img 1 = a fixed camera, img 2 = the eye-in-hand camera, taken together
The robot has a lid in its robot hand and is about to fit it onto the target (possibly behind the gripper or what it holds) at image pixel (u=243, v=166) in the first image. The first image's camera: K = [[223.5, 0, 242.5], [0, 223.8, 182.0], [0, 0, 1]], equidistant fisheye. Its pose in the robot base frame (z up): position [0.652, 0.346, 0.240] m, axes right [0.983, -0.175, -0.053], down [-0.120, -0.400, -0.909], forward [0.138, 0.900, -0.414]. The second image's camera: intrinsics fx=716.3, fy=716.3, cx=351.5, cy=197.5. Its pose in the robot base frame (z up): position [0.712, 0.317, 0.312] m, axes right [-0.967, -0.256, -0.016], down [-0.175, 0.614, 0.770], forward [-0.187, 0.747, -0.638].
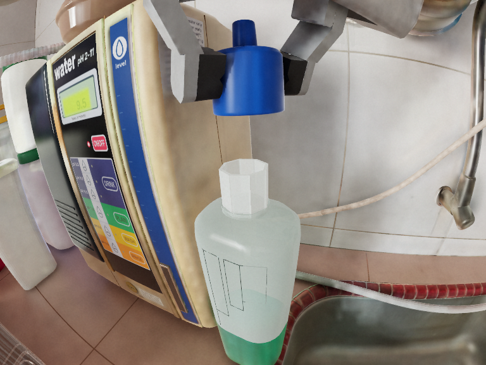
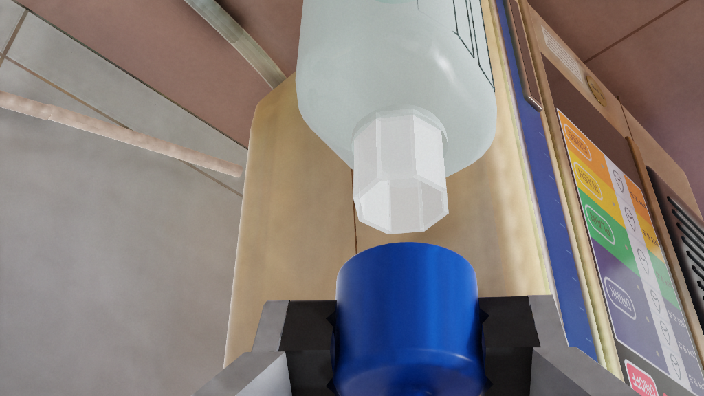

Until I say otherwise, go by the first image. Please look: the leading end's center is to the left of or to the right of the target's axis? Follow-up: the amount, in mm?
Right, 3 mm
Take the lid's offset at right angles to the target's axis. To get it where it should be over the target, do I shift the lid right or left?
left
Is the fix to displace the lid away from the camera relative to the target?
Yes
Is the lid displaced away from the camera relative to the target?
No
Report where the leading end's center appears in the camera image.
(249, 112)
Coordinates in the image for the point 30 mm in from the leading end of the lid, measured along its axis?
(244, 40)
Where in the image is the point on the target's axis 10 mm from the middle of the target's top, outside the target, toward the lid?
(242, 145)
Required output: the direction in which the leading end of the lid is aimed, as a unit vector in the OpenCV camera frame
[0.06, 0.92, 0.39]
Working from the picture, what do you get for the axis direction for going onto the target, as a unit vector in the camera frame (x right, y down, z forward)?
[0.05, 0.91, 0.41]
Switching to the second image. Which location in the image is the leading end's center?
(405, 279)
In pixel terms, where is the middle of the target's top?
(401, 205)
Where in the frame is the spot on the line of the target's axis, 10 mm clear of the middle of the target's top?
(402, 239)
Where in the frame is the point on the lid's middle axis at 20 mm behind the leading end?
(409, 369)
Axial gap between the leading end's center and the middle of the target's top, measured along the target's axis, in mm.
26 mm
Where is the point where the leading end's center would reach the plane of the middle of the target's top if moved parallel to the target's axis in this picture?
(402, 184)
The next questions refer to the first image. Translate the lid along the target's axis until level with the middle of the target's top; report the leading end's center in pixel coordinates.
(251, 171)
